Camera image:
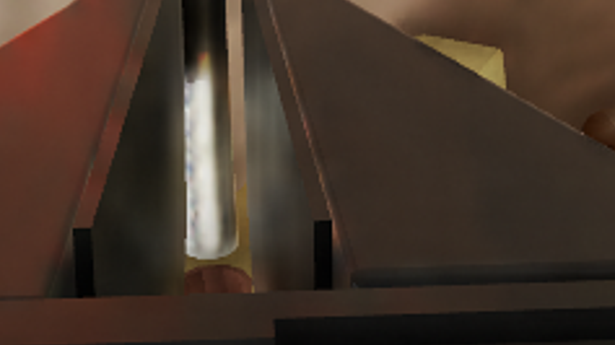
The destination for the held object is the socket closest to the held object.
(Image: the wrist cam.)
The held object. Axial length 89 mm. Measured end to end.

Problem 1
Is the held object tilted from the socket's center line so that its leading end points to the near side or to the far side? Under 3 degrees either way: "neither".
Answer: neither
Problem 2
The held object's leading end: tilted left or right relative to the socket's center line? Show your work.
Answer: Leading end at (208, 243)
20 mm back along its center line: (200, 55)
If it were straight, that would be at (169, 63)
The difference has a component of 32.2 px right
At about 11.26 px/mm, that's 32.2 / 11.26 = 2.9 mm
Its tail end leans asin(2.9 / 20) = 8° that way, so its leading end points left
Answer: left
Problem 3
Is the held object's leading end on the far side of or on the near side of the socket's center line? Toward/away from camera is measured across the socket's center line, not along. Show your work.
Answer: Leading end at (208, 243), socket at (211, 288)
Gap along the axis ≈ 1.4 mm
Pushed straight in, it lands at (210, 255)
Its miss has a component of 32.6 px to the far side
Scale that way ≈ 6.38 px/mm
Offset = 32.6 / 6.38 = 5.1 mm
Answer: far side
